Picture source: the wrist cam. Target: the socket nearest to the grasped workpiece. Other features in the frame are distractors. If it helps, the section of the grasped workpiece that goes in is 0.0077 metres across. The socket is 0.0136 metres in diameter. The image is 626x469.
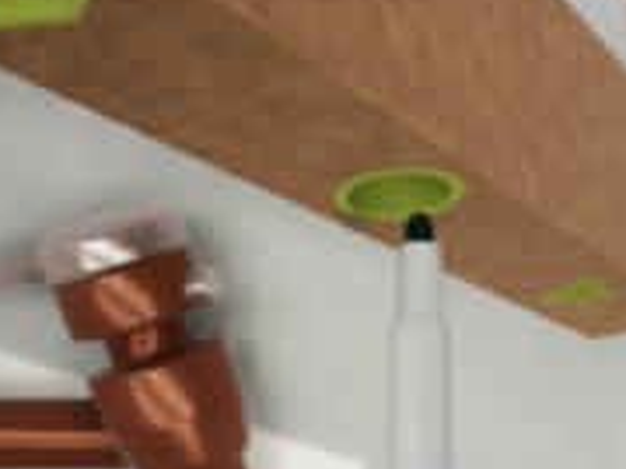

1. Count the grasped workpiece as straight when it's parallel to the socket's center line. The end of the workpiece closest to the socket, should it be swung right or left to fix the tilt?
It should be swung left.
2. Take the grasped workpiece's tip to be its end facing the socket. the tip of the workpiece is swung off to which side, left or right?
right
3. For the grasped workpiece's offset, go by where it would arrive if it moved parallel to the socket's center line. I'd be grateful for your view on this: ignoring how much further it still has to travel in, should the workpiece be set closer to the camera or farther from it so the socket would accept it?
farther
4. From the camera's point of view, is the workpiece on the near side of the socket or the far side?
The near side.
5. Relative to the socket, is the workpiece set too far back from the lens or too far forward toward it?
Too far forward toward the lens, 7.3 mm.
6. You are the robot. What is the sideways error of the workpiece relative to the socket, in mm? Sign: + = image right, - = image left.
+2.2 mm
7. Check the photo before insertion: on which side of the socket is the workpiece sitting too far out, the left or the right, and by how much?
The right, 2.2 mm
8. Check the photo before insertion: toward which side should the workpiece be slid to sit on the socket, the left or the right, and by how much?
The left, 2.2 mm
